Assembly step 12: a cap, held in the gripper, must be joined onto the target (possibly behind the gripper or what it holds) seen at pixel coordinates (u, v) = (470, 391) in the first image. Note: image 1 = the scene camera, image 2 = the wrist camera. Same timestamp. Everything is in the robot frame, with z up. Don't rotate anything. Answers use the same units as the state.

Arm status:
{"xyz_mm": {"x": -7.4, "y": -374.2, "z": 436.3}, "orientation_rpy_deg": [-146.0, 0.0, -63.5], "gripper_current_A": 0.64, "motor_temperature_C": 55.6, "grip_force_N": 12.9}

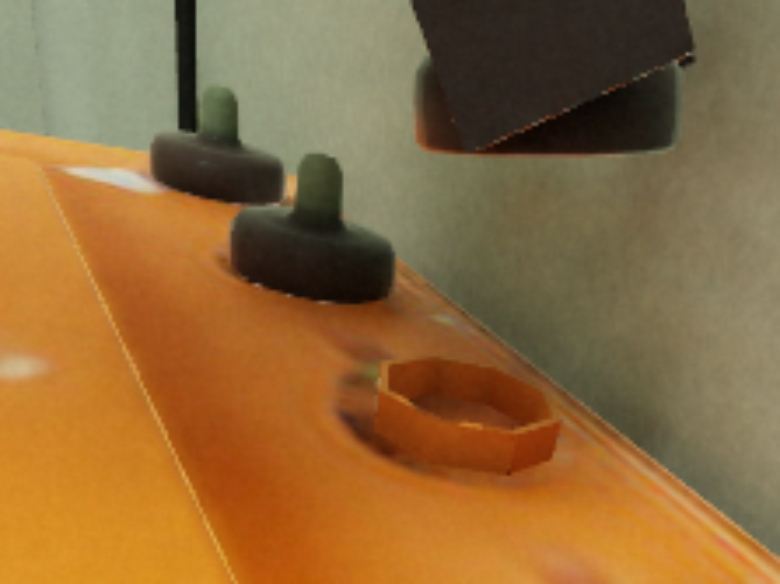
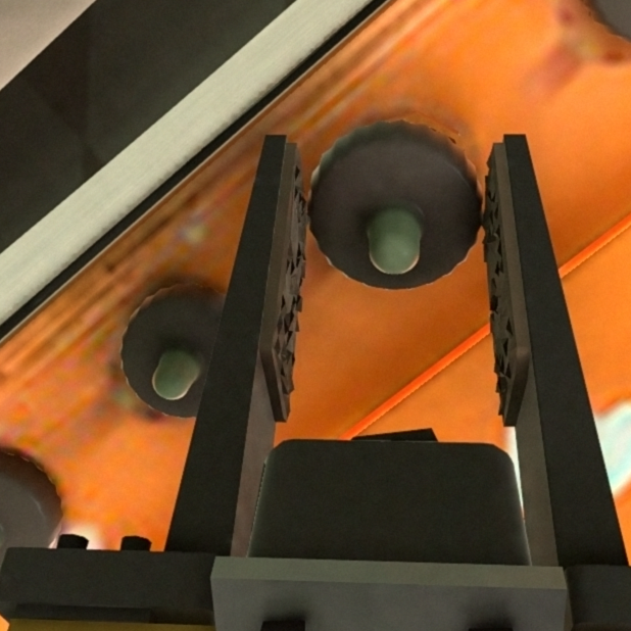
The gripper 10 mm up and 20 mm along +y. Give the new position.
{"x": -7.4, "y": -354.2, "z": 446.3}
